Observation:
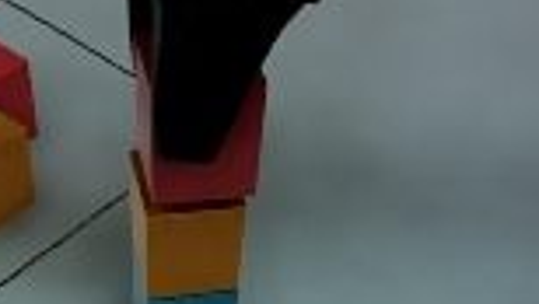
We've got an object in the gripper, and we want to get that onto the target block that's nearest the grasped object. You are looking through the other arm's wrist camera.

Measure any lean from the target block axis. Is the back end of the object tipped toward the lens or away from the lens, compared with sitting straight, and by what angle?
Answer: Away from the lens, 4°
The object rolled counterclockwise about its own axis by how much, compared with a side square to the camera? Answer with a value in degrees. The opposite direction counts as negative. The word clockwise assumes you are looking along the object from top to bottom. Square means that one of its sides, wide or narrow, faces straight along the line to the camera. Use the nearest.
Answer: 12
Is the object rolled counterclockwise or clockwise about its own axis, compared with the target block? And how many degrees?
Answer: 1° clockwise
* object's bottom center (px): (195, 170)
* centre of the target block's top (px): (187, 177)
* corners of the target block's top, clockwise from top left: (128, 149), (226, 140), (248, 206), (145, 217)
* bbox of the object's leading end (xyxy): [137, 137, 256, 205]
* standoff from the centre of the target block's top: 2.8 mm
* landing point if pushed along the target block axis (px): (194, 176)
